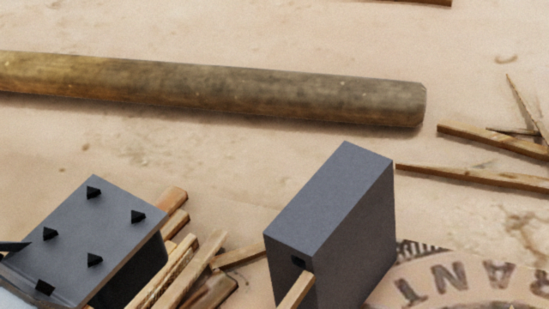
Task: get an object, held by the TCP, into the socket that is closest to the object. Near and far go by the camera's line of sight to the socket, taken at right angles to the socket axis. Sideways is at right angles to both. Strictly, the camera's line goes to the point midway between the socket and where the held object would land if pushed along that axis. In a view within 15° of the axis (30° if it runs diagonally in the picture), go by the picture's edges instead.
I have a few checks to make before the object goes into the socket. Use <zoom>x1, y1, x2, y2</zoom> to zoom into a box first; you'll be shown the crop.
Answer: <zoom>260, 209, 360, 309</zoom>
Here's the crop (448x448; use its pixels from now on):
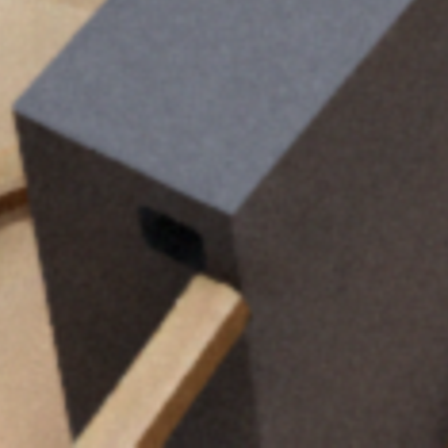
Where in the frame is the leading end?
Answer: [224, 295]
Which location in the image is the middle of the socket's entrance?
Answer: [172, 238]
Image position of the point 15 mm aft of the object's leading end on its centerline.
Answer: [123, 440]
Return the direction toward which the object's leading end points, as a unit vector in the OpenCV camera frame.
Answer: [0.56, -0.74, 0.37]
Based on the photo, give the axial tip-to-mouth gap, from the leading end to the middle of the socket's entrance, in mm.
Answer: 2.3 mm
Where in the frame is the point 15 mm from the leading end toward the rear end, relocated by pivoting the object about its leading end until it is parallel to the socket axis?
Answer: [119, 421]
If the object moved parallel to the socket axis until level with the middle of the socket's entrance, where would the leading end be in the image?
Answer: [239, 276]
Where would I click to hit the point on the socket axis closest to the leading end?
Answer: [156, 257]
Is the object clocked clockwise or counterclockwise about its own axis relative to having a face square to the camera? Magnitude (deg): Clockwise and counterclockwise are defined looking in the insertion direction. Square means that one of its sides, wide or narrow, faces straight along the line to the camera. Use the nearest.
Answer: Counterclockwise, 34.6°
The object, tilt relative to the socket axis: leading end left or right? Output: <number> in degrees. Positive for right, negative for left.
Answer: -4.6
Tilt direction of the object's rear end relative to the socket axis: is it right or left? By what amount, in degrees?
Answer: Right, 4.6°
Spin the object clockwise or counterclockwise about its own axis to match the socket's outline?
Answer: Clockwise
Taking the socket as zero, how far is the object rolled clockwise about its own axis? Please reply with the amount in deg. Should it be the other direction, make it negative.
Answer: -9.0
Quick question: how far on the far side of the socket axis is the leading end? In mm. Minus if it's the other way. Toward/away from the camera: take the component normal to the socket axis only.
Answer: -2.5
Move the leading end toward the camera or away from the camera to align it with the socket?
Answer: Away
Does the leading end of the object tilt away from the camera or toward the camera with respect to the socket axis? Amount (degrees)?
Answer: Toward, 11.0°
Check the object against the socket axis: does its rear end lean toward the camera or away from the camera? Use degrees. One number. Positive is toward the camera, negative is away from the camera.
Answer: -11.0
